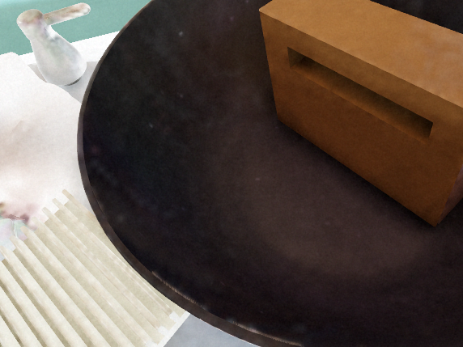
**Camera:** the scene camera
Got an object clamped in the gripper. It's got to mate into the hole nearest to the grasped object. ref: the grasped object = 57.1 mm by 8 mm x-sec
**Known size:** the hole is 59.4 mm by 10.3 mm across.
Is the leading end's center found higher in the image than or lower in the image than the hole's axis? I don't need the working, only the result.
higher
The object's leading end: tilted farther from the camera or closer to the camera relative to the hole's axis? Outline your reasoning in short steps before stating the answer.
Leading end at (122, 241)
30 mm back along its center line: (33, 331)
If it were straight, that would be at (25, 318)
The difference has a component of 3.7 px closer to the camera
At about 1.52 px/mm, that's 3.7 / 1.52 = 2.4 mm
Its back end leans asin(2.4 / 30) = 5° that way, so its leading end points farther from the camera
Final answer: farther
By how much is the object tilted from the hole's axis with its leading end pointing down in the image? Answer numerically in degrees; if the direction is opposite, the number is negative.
-8
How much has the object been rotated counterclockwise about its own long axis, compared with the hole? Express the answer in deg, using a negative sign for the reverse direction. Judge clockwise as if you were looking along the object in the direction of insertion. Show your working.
Across its leading end, its midline runs from (71, 194) to (190, 303)
Matched to the hole, that would run from (70, 193) to (190, 303)
So it's rolled about 1° counterclockwise
Final answer: 1
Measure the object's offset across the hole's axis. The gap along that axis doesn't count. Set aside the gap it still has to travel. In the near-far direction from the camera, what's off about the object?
It's too far from the camera.
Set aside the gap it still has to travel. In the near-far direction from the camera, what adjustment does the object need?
Move it nearer the camera.
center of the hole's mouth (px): (350, 91)
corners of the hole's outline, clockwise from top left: (287, 46), (433, 122), (426, 145), (289, 68)
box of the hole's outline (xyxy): [287, 46, 433, 145]
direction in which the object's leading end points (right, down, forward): [0.63, -0.68, 0.37]
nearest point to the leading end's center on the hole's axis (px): (138, 264)
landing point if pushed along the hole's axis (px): (329, 78)
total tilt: 9°
